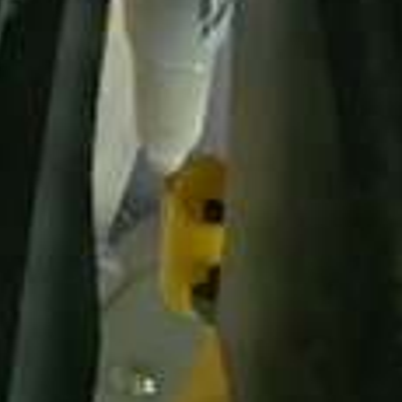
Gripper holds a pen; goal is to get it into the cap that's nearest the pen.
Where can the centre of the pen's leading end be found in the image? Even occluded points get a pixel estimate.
(164, 173)
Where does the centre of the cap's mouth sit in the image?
(211, 190)
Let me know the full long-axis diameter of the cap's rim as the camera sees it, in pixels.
71 px
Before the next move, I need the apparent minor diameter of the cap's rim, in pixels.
65 px
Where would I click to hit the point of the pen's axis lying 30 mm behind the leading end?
(173, 44)
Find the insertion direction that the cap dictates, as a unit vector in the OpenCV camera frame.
[0.01, 0.45, 0.89]
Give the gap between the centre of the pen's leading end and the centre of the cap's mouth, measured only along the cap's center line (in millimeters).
0.8 mm
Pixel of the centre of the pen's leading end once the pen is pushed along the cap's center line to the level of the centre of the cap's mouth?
(164, 176)
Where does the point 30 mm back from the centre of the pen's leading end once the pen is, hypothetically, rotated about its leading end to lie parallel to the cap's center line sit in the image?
(170, 45)
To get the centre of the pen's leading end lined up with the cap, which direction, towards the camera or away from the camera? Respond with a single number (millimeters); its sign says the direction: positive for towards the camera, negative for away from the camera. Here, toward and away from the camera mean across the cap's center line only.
+1.4
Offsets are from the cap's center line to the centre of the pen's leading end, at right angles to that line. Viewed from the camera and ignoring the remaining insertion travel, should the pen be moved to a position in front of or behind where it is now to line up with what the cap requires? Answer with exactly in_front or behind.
in_front
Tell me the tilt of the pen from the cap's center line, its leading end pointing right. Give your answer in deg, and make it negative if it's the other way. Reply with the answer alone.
0
